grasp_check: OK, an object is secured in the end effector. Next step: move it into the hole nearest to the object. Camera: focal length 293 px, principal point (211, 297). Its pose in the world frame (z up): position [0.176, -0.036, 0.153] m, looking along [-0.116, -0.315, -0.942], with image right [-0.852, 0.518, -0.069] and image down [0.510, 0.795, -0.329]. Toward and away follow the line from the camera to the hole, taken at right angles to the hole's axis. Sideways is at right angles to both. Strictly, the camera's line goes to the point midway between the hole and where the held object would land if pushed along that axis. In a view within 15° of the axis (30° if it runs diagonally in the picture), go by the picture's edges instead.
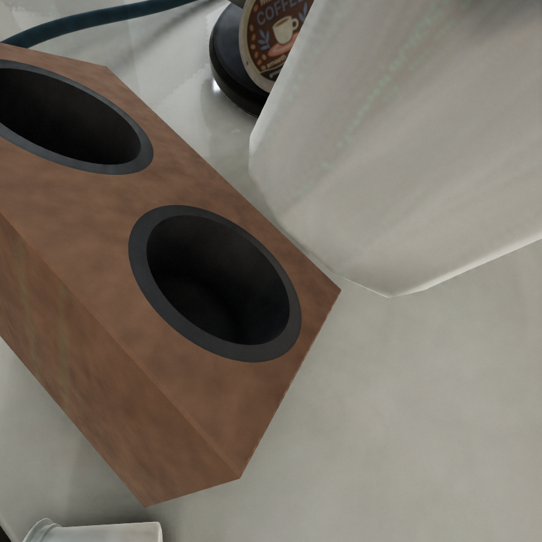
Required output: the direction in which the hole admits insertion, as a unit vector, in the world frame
[0.63, 0.00, -0.78]

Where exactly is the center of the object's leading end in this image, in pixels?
(337, 206)

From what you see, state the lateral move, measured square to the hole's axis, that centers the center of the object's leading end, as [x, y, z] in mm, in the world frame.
[-6.2, -12.8, -5.0]

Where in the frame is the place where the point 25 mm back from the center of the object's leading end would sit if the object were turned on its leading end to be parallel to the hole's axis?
(506, 34)

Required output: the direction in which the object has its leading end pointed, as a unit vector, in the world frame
[0.54, -0.05, -0.84]

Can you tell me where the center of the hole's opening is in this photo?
(224, 272)

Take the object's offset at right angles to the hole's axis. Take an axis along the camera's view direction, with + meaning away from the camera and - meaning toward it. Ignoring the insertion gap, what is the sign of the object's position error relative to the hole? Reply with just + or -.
-

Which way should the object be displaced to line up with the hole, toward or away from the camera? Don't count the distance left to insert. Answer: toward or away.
away

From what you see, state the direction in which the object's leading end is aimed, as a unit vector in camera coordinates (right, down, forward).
[-0.43, 0.51, 0.75]

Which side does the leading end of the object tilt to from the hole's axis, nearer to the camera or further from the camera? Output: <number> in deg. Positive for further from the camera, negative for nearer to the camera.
+7

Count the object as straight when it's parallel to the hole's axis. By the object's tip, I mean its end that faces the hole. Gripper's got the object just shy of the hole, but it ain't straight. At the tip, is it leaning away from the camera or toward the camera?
Away

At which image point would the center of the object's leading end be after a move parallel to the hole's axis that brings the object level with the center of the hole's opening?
(230, 316)

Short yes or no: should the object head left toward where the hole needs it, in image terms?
Yes

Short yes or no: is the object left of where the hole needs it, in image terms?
No
